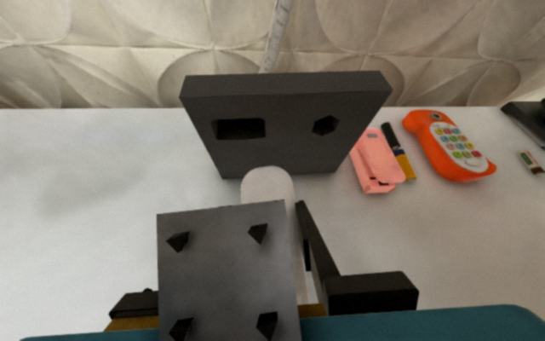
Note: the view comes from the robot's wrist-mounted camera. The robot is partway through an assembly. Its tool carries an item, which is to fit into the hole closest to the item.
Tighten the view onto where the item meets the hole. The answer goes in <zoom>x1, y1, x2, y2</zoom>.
<zoom>170, 70, 340, 240</zoom>
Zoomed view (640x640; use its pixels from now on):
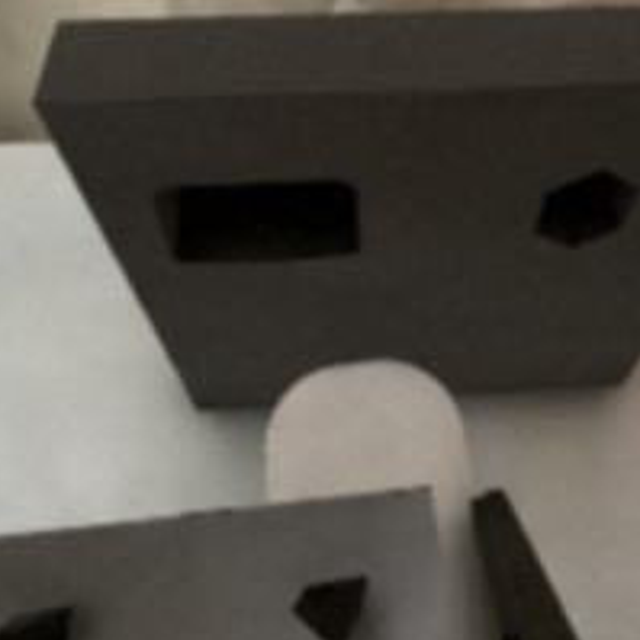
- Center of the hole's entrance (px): (261, 226)
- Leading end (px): (359, 371)
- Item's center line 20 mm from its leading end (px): (368, 458)
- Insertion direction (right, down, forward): [-0.08, -0.86, 0.50]
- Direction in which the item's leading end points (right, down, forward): [-0.11, -0.96, 0.25]
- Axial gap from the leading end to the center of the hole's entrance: 33.2 mm
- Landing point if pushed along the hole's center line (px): (351, 258)
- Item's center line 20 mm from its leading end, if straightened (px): (365, 452)
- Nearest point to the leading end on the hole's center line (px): (258, 345)
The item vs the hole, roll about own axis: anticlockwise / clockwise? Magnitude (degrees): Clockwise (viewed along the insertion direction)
Anticlockwise, 10°
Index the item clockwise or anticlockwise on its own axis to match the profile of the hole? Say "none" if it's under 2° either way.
Clockwise
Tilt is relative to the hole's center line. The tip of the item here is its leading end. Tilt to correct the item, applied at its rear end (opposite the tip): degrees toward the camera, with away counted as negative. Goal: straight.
15°
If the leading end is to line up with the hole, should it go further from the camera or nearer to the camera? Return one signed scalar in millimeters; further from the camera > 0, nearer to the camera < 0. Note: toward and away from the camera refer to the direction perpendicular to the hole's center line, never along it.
-11.2
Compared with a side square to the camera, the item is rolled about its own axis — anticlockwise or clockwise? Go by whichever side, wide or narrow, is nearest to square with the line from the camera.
Anticlockwise
